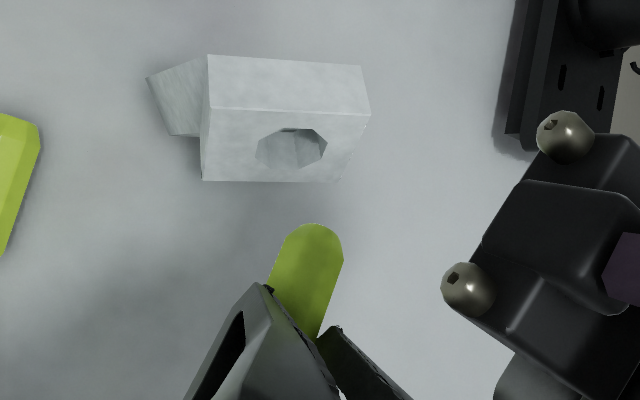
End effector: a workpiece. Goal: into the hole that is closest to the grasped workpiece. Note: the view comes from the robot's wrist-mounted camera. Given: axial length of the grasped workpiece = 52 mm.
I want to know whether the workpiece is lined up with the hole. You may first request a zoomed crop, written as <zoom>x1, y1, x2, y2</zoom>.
<zoom>200, 90, 460, 350</zoom>
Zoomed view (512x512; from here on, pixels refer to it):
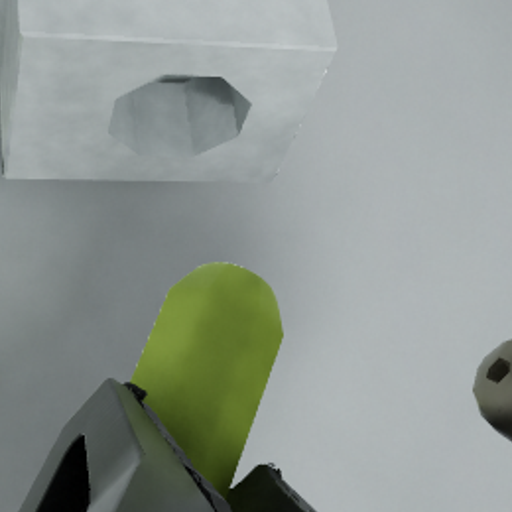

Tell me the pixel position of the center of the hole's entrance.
(179, 118)

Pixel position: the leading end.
(236, 284)

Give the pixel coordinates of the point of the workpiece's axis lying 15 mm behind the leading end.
(203, 367)

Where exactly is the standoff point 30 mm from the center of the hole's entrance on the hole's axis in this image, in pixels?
(200, 274)

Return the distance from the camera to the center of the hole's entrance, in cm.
19.1 cm

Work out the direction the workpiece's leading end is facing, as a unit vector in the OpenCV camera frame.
[0.32, -0.79, 0.52]

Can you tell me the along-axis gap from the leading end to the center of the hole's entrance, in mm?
32

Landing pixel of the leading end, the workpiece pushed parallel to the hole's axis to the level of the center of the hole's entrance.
(210, 118)

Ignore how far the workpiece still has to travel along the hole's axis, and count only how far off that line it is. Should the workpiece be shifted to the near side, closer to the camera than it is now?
Yes

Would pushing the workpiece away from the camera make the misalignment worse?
Yes

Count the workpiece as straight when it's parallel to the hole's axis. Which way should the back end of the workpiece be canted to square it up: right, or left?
It should be canted right.

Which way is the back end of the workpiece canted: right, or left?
It's canted left.

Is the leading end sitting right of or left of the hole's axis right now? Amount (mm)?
5 mm right

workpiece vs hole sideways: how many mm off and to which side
5 mm, right

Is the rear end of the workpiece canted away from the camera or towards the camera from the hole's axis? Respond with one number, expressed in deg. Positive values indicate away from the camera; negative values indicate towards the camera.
-5

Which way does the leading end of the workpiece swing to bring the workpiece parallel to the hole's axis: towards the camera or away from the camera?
towards

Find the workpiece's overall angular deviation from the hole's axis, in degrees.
27
